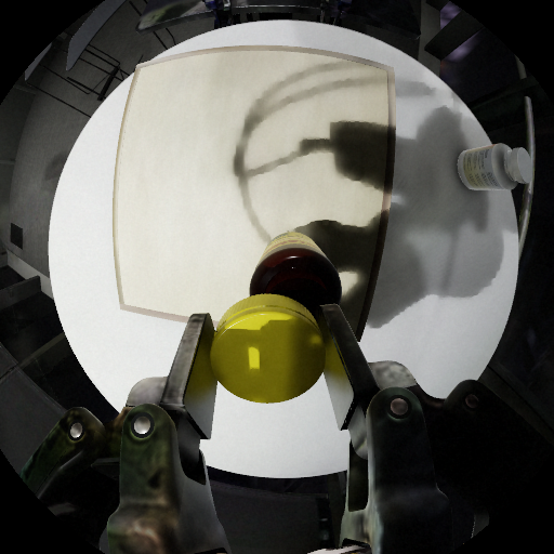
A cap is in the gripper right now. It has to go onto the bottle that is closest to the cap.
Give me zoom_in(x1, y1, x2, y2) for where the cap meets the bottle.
zoom_in(140, 210, 350, 420)
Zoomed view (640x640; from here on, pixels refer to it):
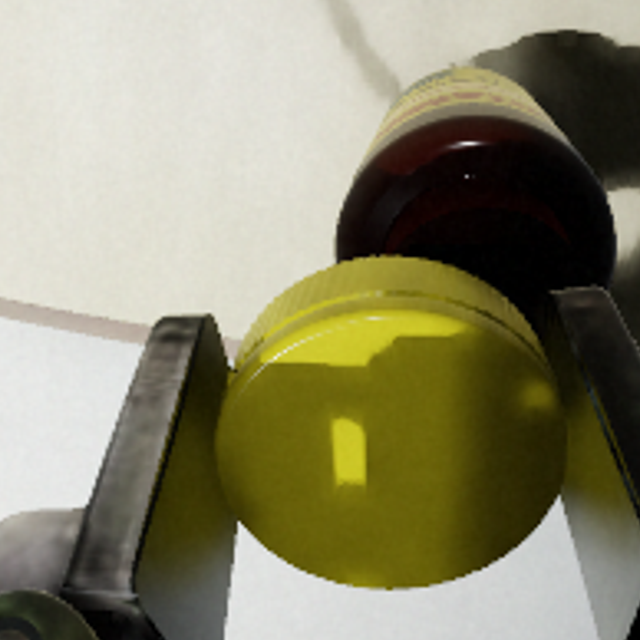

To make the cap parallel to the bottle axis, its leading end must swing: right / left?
Right

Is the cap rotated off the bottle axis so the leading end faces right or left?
Left

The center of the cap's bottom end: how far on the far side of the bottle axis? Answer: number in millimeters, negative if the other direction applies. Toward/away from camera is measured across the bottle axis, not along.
4

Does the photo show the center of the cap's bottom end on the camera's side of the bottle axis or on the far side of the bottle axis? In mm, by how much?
4 mm to the far side

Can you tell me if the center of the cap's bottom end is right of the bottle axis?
No

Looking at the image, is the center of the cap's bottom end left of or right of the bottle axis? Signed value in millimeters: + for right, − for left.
-12
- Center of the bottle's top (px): (482, 310)
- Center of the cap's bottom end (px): (390, 404)
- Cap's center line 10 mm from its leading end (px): (392, 451)
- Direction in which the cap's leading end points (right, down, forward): [-0.06, -0.27, 0.96]
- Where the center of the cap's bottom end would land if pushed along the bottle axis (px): (399, 332)
